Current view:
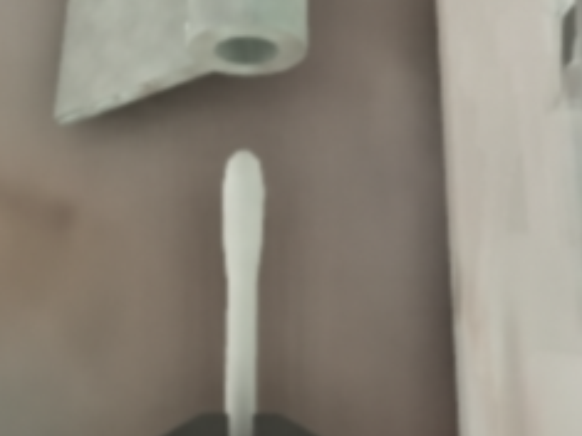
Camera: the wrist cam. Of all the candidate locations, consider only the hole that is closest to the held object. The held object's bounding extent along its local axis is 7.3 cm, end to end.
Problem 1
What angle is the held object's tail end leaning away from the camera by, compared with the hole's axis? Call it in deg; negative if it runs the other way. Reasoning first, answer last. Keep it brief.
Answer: If it were straight, the held object would be seen about 71° from end-on
It's seen about 79° from end-on
Its tail end leans 79 - 71 = 8° away from the camera, so its leading end points toward the camera
Answer: 8

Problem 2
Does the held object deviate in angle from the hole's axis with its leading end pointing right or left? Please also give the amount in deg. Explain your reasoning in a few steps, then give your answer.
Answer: Leading end at (243, 151)
20 mm back along its center line: (241, 357)
If it were straight, that would be at (239, 356)
The difference has a component of 1.7 px right
At about 10.55 px/mm, that's 1.7 / 10.55 = 0.2 mm
Its tail end leans asin(0.2 / 20) = 1° that way, so its leading end points left
Answer: Left, 1°

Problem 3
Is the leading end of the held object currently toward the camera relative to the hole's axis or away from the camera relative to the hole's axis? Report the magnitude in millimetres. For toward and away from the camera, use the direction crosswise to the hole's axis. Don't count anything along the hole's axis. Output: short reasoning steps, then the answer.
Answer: Leading end at (243, 151), hole at (246, 51)
Gap along the axis ≈ 9.9 mm
Pushed straight in, it lands at (245, 64)
Its miss has a component of 13.3 px away from the camera
Scale that way ≈ 3.9 px/mm
Offset = 13.3 / 3.9 = 3.4 mm
Answer: Away, 3.4 mm

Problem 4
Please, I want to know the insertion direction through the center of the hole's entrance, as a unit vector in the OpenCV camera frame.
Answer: [0.01, -0.90, 0.45]

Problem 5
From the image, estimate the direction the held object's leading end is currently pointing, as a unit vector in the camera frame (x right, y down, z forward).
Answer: [0.00, -0.95, 0.32]

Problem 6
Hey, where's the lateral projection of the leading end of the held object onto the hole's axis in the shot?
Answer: (244, 140)
